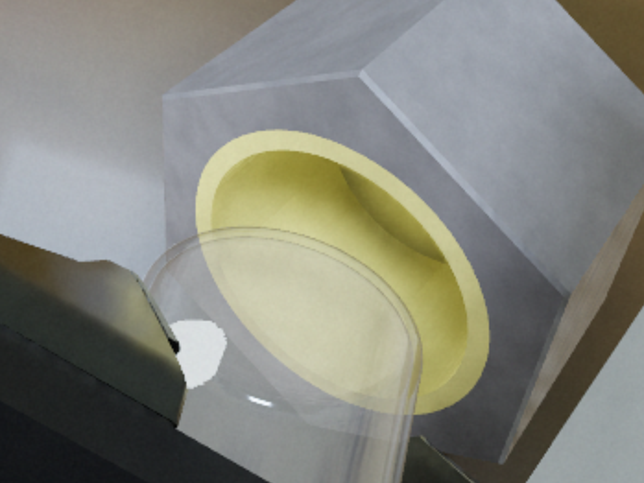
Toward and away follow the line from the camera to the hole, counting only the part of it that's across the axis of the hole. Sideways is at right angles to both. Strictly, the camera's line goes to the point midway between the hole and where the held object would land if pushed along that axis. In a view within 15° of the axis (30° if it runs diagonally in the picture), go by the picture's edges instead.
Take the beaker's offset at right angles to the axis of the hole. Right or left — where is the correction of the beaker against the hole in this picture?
Right
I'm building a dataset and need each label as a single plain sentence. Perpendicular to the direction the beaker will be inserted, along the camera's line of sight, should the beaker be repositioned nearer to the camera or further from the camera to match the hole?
It should be repositioned nearer to the camera.
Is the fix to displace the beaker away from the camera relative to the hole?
No
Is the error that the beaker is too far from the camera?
Yes
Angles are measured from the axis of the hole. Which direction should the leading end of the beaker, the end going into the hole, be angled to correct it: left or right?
right
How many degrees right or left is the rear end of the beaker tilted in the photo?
20° right.
